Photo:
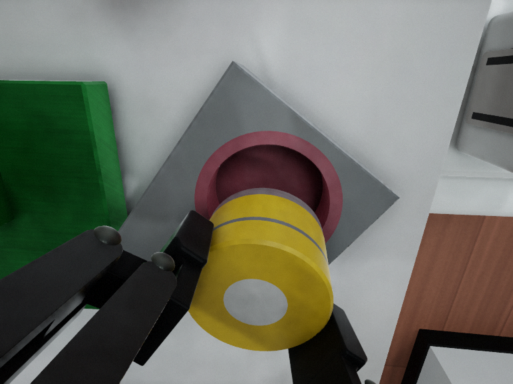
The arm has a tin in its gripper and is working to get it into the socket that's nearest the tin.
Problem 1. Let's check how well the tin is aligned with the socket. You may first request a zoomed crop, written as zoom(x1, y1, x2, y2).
zoom(110, 94, 400, 384)
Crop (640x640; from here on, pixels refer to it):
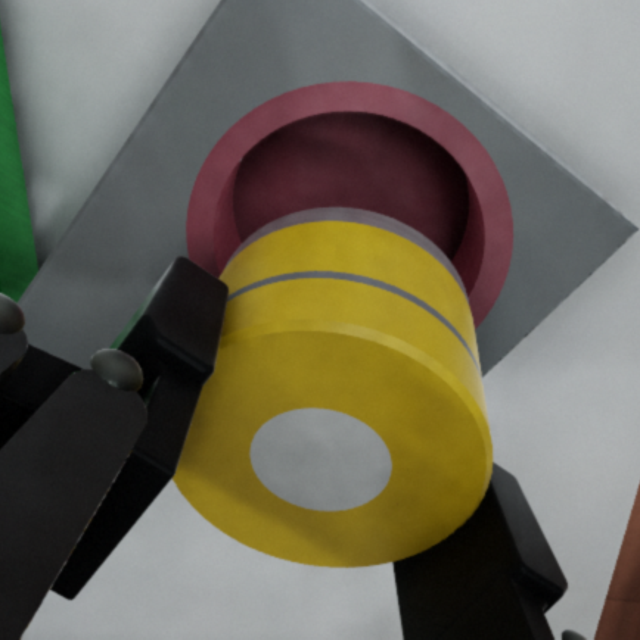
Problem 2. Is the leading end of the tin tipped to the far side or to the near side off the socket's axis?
Near side
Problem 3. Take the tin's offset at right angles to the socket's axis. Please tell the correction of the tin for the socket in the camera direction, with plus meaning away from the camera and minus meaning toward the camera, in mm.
-8.8 mm
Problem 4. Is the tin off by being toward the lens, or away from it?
Away from the lens, 8.8 mm.
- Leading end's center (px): (341, 319)
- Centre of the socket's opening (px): (347, 245)
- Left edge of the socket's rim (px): (213, 235)
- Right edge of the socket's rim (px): (483, 254)
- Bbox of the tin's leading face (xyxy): [216, 206, 469, 414]
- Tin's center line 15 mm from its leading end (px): (330, 388)
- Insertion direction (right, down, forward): [0.06, -0.35, 0.93]
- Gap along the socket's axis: 7.6 mm
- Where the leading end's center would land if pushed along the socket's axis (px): (342, 295)
